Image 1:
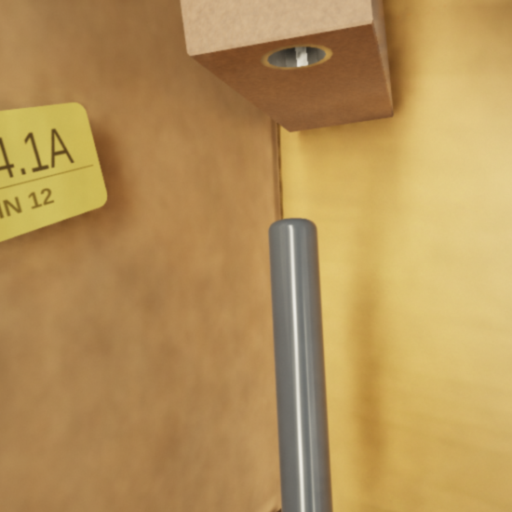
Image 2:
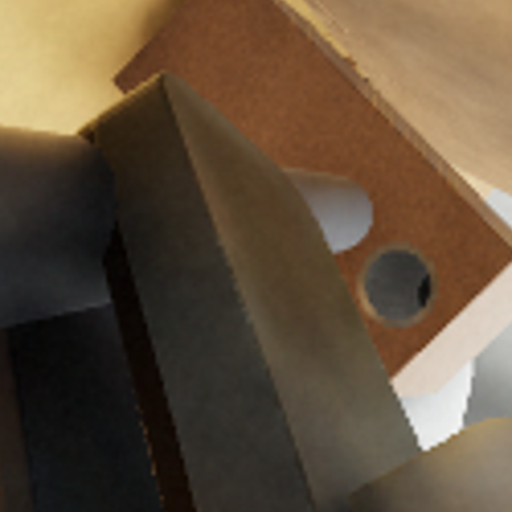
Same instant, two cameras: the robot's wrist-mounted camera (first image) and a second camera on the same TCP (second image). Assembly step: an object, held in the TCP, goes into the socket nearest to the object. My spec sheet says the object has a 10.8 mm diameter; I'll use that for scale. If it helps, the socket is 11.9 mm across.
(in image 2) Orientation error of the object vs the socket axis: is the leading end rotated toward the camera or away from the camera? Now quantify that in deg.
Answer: Away, 10.8°
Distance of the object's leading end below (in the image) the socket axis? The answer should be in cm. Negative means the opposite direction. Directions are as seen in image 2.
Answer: -0.81
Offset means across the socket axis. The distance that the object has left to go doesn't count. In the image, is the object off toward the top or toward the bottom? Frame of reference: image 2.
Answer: Top
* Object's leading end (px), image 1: (292, 222)
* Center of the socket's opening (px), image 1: (296, 57)
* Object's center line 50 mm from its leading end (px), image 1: (304, 452)
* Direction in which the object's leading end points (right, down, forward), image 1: [-0.06, -0.99, 0.10]
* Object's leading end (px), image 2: (337, 212)
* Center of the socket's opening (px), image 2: (397, 284)
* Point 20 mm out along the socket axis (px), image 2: (360, 276)
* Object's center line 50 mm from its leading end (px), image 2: (242, 216)
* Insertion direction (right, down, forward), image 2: [0.38, 0.23, 0.90]
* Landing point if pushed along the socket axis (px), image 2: (400, 236)
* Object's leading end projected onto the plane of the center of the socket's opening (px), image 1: (274, 70)
